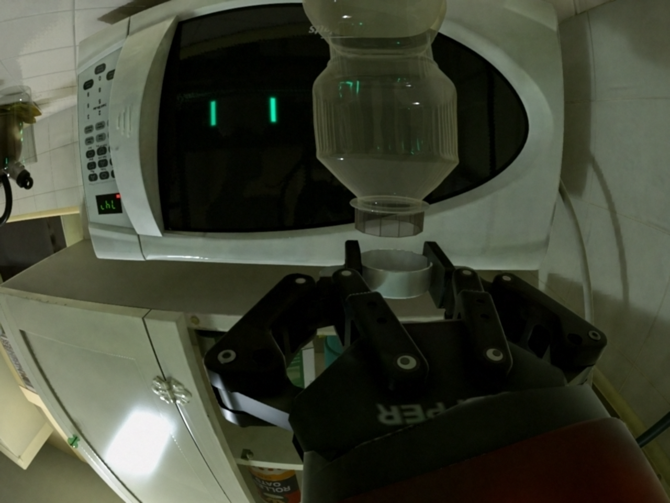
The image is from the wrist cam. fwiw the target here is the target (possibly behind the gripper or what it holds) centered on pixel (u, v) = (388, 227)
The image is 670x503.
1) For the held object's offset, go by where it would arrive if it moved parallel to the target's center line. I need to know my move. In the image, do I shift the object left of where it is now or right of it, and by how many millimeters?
Left of it, 4 mm

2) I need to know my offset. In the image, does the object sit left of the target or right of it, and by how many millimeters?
Right of it, 4 mm

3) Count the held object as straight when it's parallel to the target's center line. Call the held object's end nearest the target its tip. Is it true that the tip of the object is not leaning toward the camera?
Yes

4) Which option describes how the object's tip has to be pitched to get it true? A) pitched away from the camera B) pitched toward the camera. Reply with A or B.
B
